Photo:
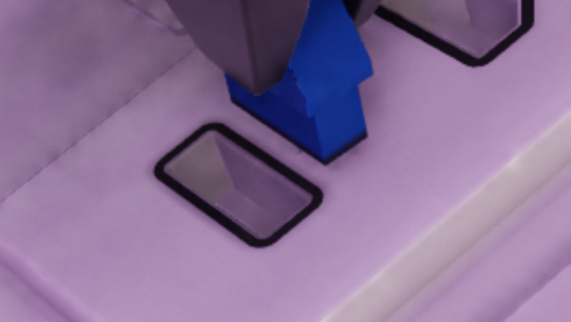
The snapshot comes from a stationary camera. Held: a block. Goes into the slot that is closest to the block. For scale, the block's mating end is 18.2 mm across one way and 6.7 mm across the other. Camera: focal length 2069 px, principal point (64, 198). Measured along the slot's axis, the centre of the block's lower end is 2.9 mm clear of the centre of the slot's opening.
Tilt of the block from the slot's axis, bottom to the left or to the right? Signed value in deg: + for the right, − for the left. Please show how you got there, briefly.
Bottom at (298, 118)
10 mm back along its center line: (283, 55)
If it were straight, that would be at (276, 60)
The difference has a component of 8.8 px to the right
At about 8.56 px/mm, that's 8.8 / 8.56 = 1.0 mm
Its rear end leans asin(1.0 / 10) = 6° that way, so its bottom points to the left
So: -6

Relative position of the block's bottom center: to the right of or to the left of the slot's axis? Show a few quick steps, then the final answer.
Bottom at (298, 118), slot at (236, 182)
Gap along the axis ≈ 2.9 mm
Pushed straight in, it lands at (304, 135)
Its miss has a component of 81.2 px to the right
Scale that way ≈ 8.28 px/mm
Offset = 81.2 / 8.28 = 9.8 mm
So: right

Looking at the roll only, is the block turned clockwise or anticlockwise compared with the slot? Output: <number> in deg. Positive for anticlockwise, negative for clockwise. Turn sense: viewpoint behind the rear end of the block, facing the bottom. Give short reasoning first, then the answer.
Across its bottom, its midline runs from (277, 133) to (319, 104)
Matched to the slot, that would run from (277, 133) to (319, 104)
So it's rolled about 0°
So: 0

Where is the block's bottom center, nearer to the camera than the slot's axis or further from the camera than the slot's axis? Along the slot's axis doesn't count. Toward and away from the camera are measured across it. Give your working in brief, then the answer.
Bottom at (298, 118), slot at (236, 182)
Gap along the axis ≈ 2.9 mm
Pushed straight in, it lands at (304, 135)
Its miss has a component of 18.8 px further from the camera
Scale that way ≈ 5.61 px/mm
Offset = 18.8 / 5.61 = 3.4 mm
So: further
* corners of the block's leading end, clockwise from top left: (231, 102), (272, 74), (368, 136), (325, 166)
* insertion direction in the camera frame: [0.34, 0.67, 0.66]
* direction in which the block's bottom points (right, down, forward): [0.25, 0.72, 0.65]
